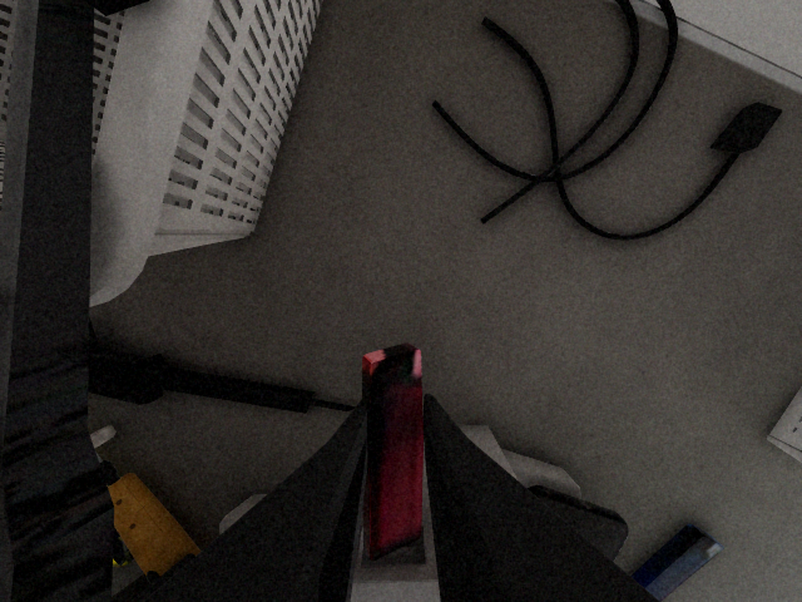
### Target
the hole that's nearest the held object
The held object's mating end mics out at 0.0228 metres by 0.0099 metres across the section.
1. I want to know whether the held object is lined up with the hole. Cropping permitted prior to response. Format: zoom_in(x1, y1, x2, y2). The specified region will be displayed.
zoom_in(240, 332, 510, 602)
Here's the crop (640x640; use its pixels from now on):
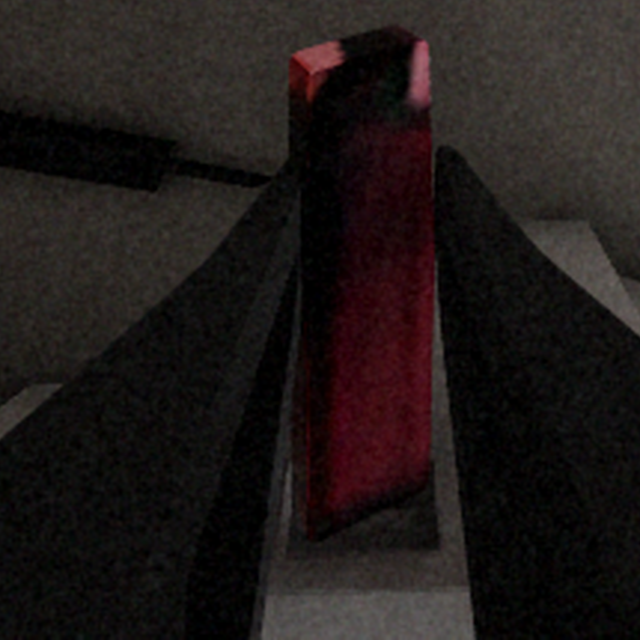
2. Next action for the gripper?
Twist the held object 25° clockwise, as seen from its tail end. Then slide it straight in.
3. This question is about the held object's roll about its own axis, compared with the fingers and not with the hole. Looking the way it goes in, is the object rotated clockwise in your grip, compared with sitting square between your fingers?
No
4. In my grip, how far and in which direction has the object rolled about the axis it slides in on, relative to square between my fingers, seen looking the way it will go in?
24° counterclockwise
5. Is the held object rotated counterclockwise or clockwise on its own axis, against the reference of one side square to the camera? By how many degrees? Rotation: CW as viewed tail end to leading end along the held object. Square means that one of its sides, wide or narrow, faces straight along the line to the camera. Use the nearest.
Counterclockwise, 22°
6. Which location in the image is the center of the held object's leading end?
(360,492)
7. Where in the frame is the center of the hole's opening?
(361,503)
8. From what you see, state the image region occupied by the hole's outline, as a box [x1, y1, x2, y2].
[275, 459, 445, 553]
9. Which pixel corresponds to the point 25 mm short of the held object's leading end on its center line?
(358,365)
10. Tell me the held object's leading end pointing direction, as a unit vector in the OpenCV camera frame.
[0.01, 0.99, 0.14]
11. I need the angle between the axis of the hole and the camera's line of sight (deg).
39°
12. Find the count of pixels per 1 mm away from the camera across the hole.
5.9
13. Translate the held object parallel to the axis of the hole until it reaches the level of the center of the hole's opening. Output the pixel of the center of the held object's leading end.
(360,514)
